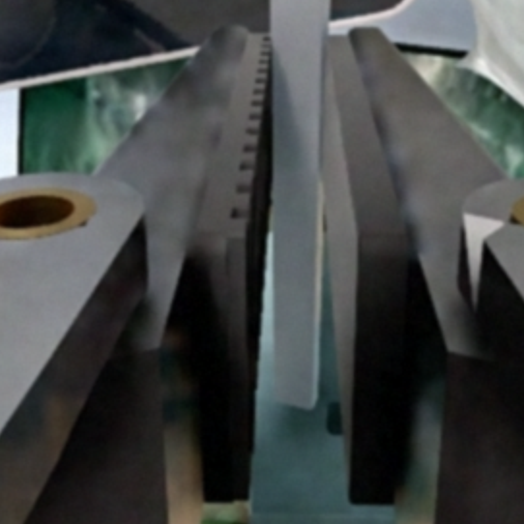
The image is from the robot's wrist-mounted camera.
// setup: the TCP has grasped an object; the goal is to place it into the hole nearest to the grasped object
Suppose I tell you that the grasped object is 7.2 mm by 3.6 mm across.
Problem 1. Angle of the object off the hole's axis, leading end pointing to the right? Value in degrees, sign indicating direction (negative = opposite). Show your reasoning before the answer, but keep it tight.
Leading end at (295,399)
50 mm back along its center line: (298,153)
If it were straight, that would be at (300,148)
The difference has a component of 1.8 px to the left
At about 7.18 px/mm, that's 1.8 / 7.18 = 0.3 mm
Its rear end leans asin(0.3 / 50) = 0° that way
Answer: 0

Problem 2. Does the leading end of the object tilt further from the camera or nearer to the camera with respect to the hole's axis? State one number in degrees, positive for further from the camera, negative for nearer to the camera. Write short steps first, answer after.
Leading end at (295,399)
50 mm back along its center line: (298,153)
If it were straight, that would be at (300,148)
The difference has a component of 4.3 px nearer to the camera
At about 3.71 px/mm, that's 4.3 / 3.71 = 1.2 mm
Its rear end leans asin(1.2 / 50) = 1° that way, so its leading end points further from the camera
Answer: 1

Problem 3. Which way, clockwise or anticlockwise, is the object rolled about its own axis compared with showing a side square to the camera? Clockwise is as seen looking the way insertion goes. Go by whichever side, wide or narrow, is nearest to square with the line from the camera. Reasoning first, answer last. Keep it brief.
Across its leading end, its midline runs from (275,394) to (315,405)
Square to the camera, that would run from (274,399) to (316,400)
So it's rolled about 17° clockwise
Answer: Clockwise

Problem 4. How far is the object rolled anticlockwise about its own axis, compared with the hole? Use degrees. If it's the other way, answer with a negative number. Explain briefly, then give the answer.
Across its leading end, its midline runs from (275,394) to (315,405)
Matched to the hole, that would run from (274,399) to (316,400)
So it's rolled about 17° clockwise
Answer: -17

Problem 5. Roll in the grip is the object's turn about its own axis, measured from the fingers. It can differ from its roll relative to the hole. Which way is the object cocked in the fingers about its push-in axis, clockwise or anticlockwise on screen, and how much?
clockwise, 17°

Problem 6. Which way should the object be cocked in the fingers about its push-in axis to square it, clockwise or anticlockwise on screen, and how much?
anticlockwise, 17°

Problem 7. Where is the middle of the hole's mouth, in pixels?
(357,418)

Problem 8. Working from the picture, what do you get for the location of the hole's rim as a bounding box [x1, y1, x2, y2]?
[324, 402, 390, 436]

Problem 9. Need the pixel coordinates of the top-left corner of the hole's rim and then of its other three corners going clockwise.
(324,402), (386,402), (390,436), (326,435)

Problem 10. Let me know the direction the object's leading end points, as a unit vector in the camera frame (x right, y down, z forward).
[0.00, 0.84, 0.54]

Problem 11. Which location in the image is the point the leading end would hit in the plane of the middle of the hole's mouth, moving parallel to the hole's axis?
(295,413)
